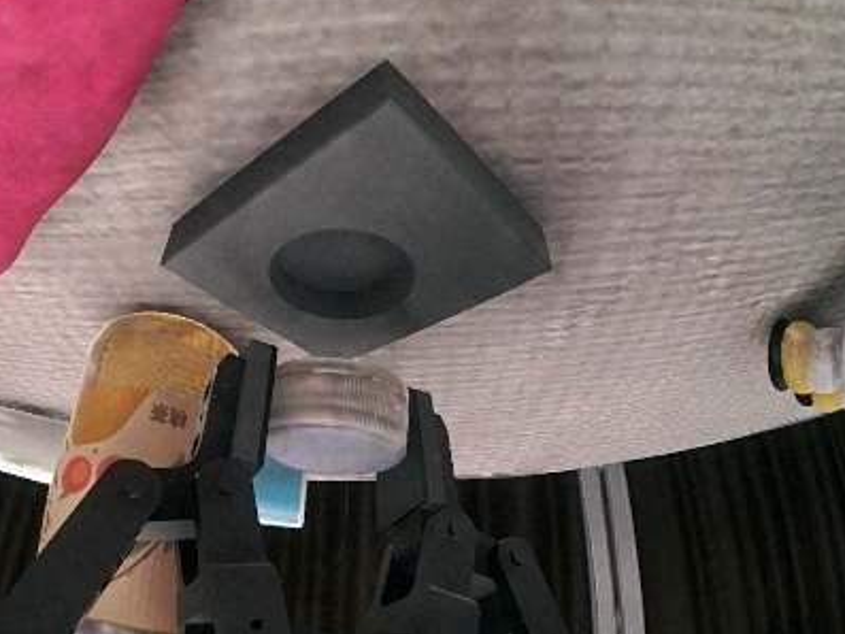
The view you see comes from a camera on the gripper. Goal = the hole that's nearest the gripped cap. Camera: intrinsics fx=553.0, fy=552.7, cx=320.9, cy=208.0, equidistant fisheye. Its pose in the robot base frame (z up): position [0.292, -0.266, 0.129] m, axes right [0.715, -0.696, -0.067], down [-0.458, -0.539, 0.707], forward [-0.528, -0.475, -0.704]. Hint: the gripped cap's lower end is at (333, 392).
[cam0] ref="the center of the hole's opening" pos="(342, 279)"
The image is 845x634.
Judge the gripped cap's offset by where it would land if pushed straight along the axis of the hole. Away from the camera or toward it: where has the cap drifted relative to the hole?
Away from it
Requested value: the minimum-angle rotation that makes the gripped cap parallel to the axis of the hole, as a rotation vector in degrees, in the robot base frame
[1, 1, 0]
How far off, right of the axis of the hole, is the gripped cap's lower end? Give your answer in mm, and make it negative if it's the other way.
0
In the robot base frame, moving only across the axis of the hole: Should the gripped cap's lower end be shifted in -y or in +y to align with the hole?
+y
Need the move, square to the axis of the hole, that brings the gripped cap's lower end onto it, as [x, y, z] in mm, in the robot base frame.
[10.6, 10.2, 0.0]
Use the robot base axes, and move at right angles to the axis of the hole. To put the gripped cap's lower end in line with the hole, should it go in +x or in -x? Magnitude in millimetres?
+x, 11 mm
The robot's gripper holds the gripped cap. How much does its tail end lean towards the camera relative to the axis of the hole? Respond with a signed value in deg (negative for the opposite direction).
0
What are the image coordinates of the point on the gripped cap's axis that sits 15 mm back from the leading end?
(329, 444)
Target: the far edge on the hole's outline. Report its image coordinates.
(339, 319)
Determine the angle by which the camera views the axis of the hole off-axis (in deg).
52 degrees
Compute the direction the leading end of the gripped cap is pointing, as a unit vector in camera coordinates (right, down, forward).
[0.09, -0.70, 0.71]
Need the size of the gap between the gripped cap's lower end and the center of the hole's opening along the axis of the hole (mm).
28 mm
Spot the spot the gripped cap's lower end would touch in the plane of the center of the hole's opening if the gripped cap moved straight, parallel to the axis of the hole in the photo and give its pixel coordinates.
(338, 309)
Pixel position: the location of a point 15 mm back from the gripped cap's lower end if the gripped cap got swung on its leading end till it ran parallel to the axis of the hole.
(330, 444)
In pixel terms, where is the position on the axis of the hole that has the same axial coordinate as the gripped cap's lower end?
(337, 367)
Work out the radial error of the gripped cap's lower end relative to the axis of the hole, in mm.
15 mm
